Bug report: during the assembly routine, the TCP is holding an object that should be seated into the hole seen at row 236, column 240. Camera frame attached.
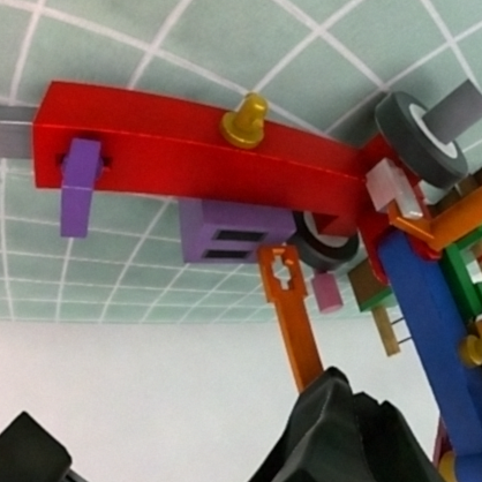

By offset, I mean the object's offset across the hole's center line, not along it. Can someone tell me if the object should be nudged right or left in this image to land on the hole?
It should be nudged left.

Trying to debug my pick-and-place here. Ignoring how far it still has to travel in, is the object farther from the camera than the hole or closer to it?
Farther

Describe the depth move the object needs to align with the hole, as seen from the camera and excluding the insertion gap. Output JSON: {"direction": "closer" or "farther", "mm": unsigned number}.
{"direction": "closer", "mm": 12.9}

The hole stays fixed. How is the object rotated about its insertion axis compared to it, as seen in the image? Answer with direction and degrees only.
counterclockwise 5 degrees

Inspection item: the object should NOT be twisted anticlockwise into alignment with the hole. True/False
True
